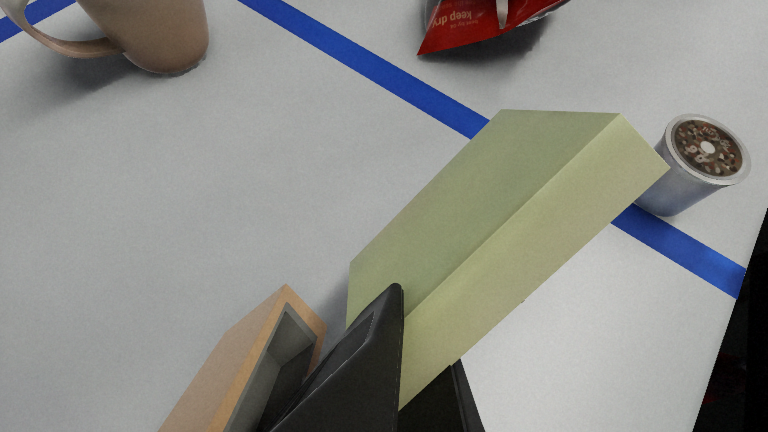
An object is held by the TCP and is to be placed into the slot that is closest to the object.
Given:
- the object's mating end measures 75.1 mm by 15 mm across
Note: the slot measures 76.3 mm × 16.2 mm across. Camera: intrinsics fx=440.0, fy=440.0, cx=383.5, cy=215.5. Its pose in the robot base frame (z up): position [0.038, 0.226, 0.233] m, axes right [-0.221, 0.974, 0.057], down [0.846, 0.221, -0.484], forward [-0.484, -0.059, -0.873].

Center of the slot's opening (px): [275, 389]
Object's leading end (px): [363, 321]
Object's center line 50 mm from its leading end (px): [488, 207]
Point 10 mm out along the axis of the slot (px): [299, 371]
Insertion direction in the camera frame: [-0.77, 0.62, 0.18]
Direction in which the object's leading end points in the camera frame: [-0.72, 0.68, 0.13]
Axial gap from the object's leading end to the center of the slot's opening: 33 mm
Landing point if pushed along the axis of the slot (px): [283, 382]
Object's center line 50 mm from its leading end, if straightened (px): [499, 219]
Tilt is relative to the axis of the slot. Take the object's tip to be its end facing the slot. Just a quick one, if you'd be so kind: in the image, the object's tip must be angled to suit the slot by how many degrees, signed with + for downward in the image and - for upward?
-5°
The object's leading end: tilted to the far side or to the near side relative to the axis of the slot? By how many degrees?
Near side, 2 deg
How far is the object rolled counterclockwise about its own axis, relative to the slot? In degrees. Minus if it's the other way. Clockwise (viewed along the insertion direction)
+1
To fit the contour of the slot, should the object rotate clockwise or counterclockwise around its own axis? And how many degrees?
Clockwise, 1 deg
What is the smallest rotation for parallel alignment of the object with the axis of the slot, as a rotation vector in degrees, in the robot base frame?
[-1, 3, -5]
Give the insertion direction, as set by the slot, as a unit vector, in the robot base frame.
[0.60, -0.62, -0.50]
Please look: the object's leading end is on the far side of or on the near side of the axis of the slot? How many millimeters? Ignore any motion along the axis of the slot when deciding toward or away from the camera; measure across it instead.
Far side, 5 mm
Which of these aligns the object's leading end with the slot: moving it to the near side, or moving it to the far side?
Near side
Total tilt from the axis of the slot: 6 deg
